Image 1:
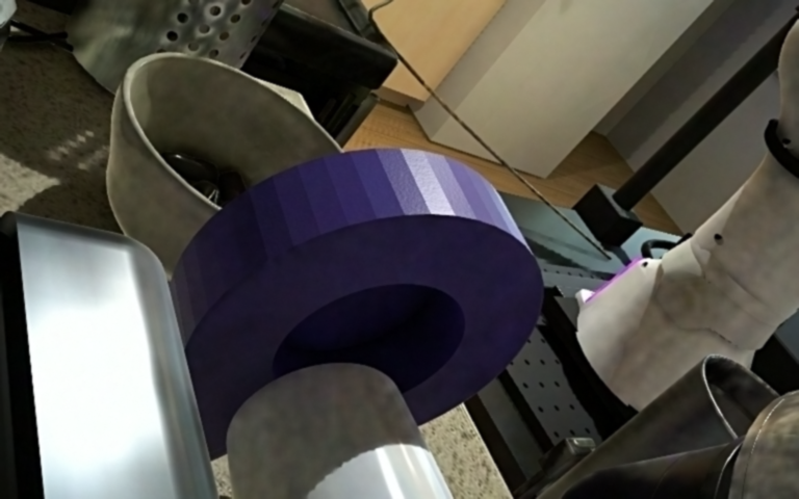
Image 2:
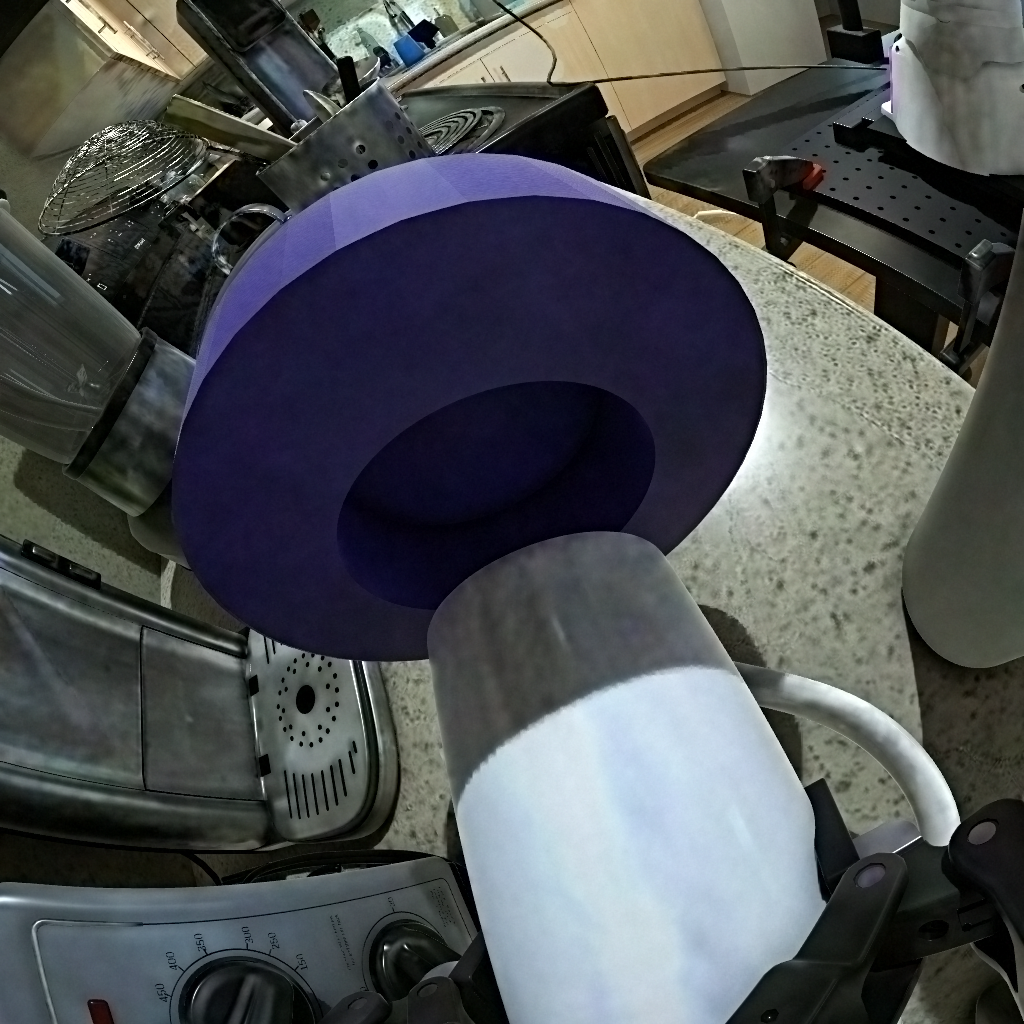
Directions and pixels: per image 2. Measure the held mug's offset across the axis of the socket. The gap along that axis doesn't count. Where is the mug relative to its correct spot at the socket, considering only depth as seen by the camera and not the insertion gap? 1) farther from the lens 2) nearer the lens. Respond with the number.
1
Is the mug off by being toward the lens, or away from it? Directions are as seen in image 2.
Away from the lens, 34.9 mm.
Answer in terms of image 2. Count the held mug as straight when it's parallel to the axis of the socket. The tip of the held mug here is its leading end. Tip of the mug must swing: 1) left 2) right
1
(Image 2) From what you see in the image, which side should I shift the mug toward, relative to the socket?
The left
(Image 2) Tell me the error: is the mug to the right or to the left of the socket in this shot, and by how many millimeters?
To the right, 1.1 millimeters
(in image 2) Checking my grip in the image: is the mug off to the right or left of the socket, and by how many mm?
Right, 1.1 mm
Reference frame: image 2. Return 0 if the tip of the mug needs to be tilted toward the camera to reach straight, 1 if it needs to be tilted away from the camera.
0
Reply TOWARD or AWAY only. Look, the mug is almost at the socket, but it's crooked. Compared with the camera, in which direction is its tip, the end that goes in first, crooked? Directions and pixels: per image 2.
AWAY
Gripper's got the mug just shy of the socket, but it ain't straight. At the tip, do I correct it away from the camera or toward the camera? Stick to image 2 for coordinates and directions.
Toward
